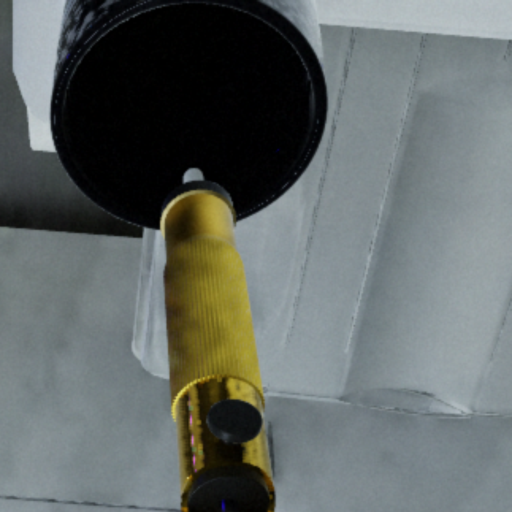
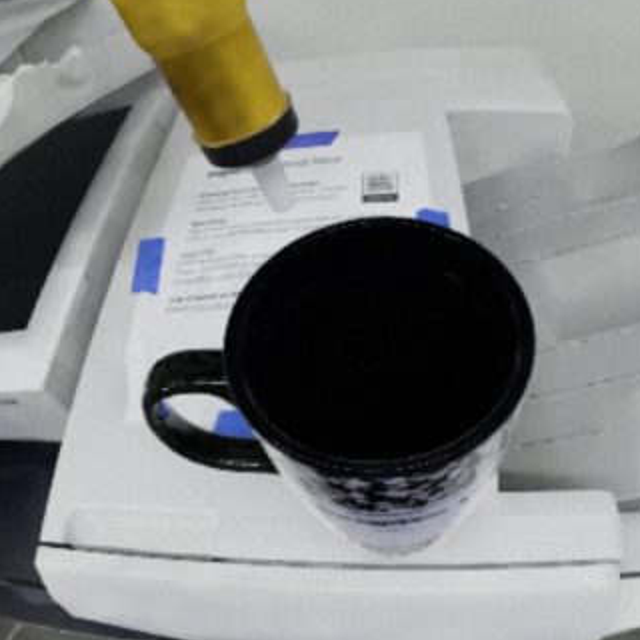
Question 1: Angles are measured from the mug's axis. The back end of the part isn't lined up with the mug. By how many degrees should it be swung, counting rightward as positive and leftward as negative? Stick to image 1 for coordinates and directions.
-3°
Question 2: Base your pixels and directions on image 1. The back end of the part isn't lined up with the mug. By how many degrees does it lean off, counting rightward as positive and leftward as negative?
+3°
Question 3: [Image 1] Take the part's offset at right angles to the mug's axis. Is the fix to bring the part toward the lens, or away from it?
Away from the lens, 15.3 mm.
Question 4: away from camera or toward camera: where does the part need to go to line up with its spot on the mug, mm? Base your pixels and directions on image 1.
away from camera, 15.3 mm
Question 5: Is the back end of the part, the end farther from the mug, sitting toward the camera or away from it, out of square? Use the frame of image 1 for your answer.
Toward the camera
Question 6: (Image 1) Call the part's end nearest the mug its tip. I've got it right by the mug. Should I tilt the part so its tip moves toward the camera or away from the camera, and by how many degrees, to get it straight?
Tip toward the camera, 8°
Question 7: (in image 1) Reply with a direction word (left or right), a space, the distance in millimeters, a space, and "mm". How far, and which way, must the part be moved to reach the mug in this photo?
left 2.2 mm
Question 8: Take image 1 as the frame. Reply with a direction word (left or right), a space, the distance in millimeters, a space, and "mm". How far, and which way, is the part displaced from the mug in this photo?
right 2.2 mm
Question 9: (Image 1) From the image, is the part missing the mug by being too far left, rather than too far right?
No
